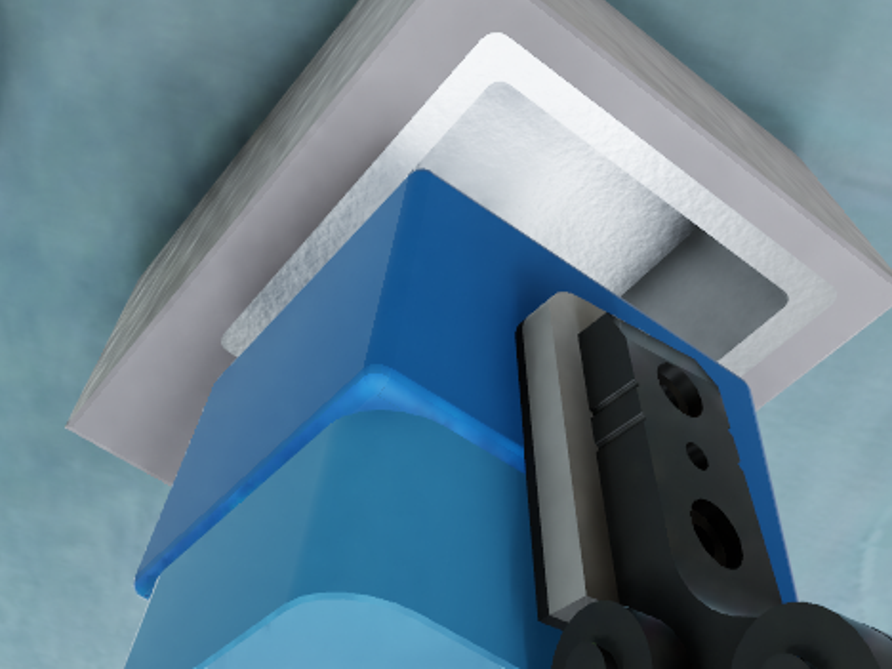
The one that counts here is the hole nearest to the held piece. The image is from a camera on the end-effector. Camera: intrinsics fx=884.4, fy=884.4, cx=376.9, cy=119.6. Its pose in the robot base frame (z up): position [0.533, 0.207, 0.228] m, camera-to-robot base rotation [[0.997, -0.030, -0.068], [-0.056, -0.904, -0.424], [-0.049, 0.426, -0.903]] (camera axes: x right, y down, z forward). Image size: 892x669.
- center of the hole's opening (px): [518, 320]
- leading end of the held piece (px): [463, 380]
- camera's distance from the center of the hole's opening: 16.4 cm
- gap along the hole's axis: 15.6 mm
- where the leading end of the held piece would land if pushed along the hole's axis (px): [460, 320]
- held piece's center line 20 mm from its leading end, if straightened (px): [469, 476]

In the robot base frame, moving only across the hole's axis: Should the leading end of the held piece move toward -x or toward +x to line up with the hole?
+x

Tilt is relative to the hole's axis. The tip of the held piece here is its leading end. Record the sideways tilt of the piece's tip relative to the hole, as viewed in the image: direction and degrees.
Right, 8°

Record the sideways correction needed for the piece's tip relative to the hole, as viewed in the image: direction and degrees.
Left, 8°

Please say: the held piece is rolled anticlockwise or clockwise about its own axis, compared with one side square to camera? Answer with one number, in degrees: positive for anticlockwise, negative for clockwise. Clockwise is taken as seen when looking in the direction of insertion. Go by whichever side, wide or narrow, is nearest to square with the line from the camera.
-33

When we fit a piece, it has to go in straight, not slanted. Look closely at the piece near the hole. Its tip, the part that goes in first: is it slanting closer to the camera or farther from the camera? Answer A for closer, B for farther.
A

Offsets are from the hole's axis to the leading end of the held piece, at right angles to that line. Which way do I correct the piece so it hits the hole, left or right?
right

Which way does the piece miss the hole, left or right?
left

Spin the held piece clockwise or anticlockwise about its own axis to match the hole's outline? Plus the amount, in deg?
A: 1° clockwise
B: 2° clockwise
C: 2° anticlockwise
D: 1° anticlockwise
B

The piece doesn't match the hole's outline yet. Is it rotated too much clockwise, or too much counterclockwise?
It's rotated too much counterclockwise.

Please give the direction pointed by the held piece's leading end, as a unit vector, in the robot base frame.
[0.13, 0.12, -0.98]

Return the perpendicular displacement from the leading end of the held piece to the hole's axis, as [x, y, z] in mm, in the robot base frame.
[10.4, -0.2, 0.0]
